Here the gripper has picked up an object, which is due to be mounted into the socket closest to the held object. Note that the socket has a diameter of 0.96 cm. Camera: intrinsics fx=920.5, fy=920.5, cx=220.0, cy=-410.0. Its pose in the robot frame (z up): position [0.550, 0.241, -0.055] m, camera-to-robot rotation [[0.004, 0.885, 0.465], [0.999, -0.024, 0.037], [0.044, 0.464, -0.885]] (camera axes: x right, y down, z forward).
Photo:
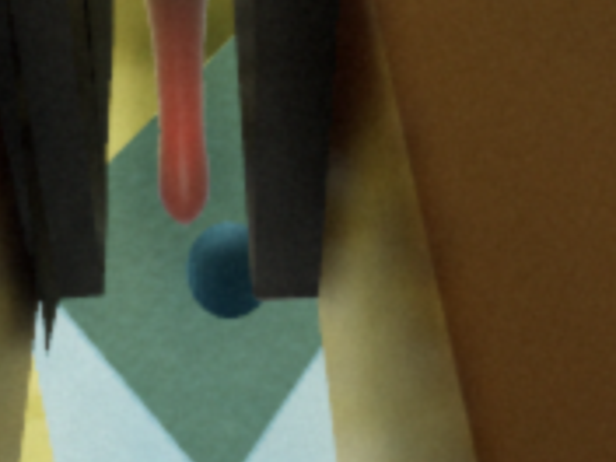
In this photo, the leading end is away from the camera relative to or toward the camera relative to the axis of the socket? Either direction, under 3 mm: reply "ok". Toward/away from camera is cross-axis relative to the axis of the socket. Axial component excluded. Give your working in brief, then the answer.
Leading end at (185, 222), socket at (229, 268)
Gap along the axis ≈ 2.2 mm
Pushed straight in, it lands at (186, 233)
Its miss has a component of 36.7 px away from the camera
Scale that way ≈ 9.72 px/mm
Offset = 36.7 / 9.72 = 3.8 mm
Final answer: Away
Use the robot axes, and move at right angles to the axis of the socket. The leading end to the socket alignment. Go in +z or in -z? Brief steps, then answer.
Move right ≈ 4.8 mm, along [0.00, 1.00, 0.01]
Move away from the camera ≈ -3.8 mm, along [0.00, 0.01, -1.00]
z: 4.8 × 0.01 + -3.8 × -1.0 = 3.8 mm
Final answer: +z
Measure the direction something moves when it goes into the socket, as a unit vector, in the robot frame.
[1.00, 0.00, 0.00]
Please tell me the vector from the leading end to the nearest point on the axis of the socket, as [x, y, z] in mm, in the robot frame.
[0.0, 4.8, 3.8]
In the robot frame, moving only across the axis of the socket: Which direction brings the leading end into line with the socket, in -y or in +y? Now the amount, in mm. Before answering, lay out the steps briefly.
Move right ≈ 4.8 mm, along [0.00, 1.00, 0.01]
Move away from the camera ≈ -3.8 mm, along [0.00, 0.01, -1.00]
y: 4.8 × 1.0 + -3.8 × 0.01 = 4.8 mm
Final answer: 4.8 mm +y
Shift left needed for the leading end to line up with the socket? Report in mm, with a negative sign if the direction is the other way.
-4.8
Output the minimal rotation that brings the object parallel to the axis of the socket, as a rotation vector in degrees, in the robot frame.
[0, -1, 0]
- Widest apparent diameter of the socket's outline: 96 px
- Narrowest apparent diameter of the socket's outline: 86 px
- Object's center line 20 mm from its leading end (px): (181, 115)
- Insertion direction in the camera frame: [0.00, 0.89, 0.46]
